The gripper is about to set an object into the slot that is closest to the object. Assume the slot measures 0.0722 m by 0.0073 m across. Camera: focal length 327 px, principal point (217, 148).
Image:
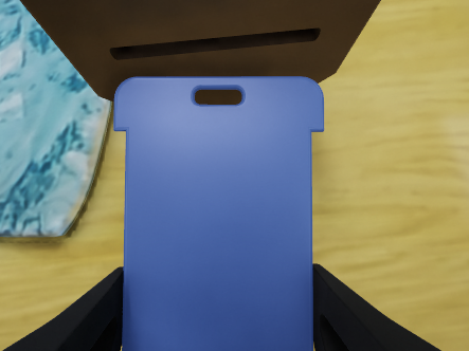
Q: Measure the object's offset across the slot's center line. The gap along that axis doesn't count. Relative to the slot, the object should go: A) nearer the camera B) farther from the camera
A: B
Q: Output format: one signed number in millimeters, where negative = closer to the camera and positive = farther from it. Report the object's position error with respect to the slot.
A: -2.9
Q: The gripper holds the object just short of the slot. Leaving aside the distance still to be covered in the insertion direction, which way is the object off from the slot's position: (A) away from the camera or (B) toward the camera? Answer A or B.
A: B
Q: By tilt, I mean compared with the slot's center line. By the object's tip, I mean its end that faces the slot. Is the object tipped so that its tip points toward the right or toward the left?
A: Its tip points toward the right.
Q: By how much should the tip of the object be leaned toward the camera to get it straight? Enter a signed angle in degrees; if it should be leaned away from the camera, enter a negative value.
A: -15°
